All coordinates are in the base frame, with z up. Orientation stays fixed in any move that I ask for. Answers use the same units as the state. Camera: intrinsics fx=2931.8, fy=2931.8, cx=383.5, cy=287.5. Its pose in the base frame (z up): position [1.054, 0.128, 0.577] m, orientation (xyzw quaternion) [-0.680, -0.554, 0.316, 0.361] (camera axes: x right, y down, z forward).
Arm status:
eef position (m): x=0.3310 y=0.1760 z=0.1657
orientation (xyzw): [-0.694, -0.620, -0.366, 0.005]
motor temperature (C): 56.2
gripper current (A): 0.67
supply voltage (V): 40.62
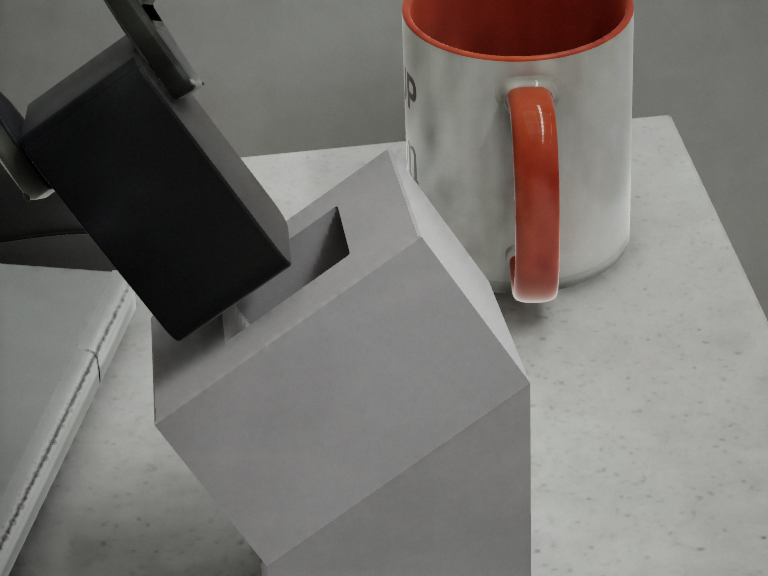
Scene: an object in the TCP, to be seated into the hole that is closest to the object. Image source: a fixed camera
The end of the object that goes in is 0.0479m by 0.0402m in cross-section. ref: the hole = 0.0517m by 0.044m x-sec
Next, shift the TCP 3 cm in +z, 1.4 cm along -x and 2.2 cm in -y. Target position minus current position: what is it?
x=-0.0140 y=-0.0220 z=0.0300

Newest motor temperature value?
56.2 C
